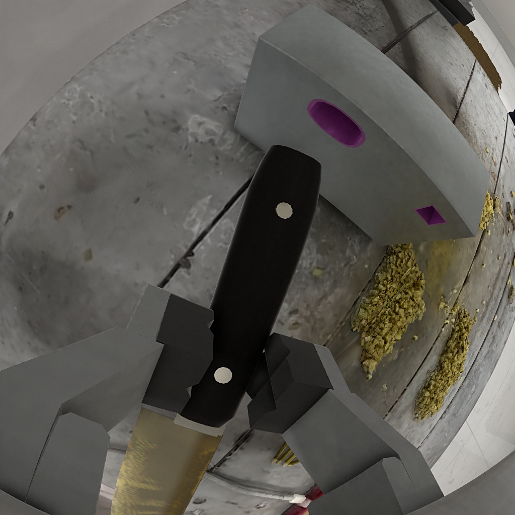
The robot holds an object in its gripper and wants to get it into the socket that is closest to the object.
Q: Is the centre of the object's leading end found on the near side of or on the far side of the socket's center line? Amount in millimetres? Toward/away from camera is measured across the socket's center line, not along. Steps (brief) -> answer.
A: Leading end at [298, 156], socket at [335, 123]
Gap along the axis ≈ 20.6 mm
Pushed straight in, it lands at [331, 113]
Its miss has a component of 5.6 px to the near side
Scale that way ≈ 1.96 px/mm
Offset = 5.6 / 1.96 = 2.9 mm
Final answer: 2.9 mm to the near side

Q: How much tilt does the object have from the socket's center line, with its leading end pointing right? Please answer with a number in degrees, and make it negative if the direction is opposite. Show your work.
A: Leading end at [298, 156]
50 mm back along its center line: [231, 331]
If it were straight, that would be at [190, 308]
The difference has a component of 46.1 px right
At about 4.12 px/mm, that's 46.1 / 4.12 = 11.2 mm
Its rear end leans asin(11.2 / 50) = 13° that way, so its leading end points left
Final answer: -13

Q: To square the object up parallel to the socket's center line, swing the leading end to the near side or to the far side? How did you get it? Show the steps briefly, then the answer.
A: If it were straight, the object would be seen about 60° from end-on
It's seen about 56° from end-on
Its rear end leans 60 - 56 = 4° to the near side, so its leading end points to the far side
Final answer: Near side

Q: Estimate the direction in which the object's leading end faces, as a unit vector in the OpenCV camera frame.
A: [0.35, -0.92, 0.17]
